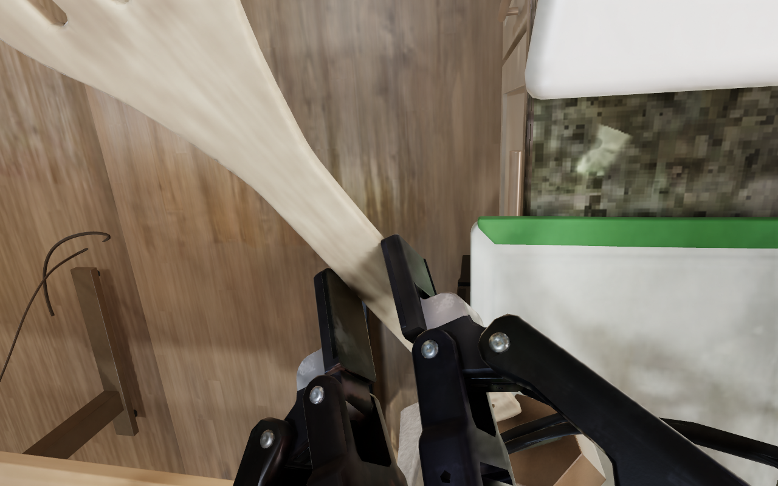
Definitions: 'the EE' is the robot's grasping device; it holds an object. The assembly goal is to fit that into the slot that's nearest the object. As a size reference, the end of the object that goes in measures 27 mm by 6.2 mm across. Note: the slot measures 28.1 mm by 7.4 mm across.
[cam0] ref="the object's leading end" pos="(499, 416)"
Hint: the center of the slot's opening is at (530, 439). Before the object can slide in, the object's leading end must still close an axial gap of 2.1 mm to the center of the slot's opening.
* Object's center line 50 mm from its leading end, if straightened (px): (460, 382)
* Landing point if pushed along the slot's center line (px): (500, 417)

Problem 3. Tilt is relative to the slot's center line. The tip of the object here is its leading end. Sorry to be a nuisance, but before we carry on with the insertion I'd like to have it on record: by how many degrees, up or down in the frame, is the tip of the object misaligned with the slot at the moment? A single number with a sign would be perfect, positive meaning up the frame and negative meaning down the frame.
-2°

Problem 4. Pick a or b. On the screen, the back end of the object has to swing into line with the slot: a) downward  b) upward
a

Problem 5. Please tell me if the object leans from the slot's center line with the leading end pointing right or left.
Left

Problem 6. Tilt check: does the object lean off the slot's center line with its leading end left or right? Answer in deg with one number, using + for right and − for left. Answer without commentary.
-3

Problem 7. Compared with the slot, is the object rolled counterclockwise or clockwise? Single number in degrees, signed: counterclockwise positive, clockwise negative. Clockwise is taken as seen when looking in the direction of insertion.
-1

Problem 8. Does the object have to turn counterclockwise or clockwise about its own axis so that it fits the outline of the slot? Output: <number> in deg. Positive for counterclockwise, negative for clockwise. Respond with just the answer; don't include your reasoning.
+1

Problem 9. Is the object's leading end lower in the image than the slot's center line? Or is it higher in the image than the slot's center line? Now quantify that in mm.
Higher, 14.3 mm

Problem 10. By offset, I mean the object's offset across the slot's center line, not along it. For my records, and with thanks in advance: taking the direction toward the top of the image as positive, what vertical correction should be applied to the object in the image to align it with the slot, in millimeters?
-14.3 mm
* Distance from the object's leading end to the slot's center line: 19.9 mm
